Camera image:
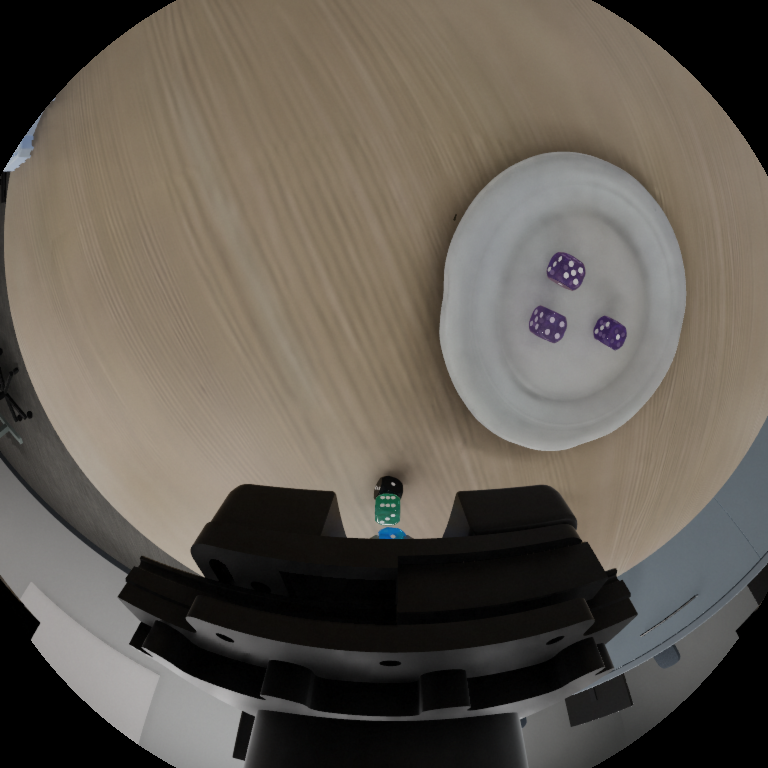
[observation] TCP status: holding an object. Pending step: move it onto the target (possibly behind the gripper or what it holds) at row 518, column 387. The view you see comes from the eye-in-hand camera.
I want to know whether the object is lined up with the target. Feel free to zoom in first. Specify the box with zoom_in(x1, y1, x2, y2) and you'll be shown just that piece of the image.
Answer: zoom_in(340, 470, 440, 570)
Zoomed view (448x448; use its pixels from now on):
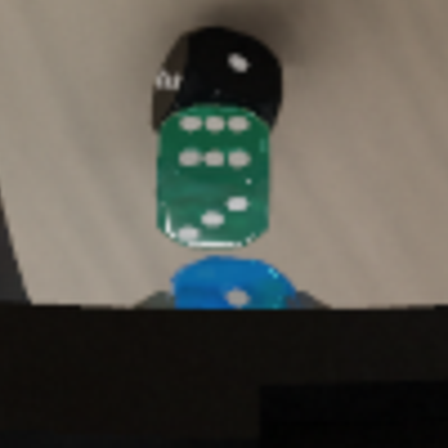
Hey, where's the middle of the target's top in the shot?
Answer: (213, 219)
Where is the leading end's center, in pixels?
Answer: (227, 289)
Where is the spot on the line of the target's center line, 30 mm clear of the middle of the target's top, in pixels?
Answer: (209, 424)
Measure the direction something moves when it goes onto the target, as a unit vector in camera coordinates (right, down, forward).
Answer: [0.02, -0.42, 0.91]
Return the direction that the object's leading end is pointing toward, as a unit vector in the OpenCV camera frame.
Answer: [0.02, -0.37, 0.93]
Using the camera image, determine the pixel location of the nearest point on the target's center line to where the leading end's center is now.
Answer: (212, 277)
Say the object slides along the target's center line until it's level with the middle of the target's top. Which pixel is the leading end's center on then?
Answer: (228, 232)
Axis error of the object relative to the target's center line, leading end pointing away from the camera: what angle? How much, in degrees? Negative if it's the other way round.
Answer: 3.7
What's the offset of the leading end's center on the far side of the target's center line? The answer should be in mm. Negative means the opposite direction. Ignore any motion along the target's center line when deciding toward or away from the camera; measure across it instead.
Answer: 3
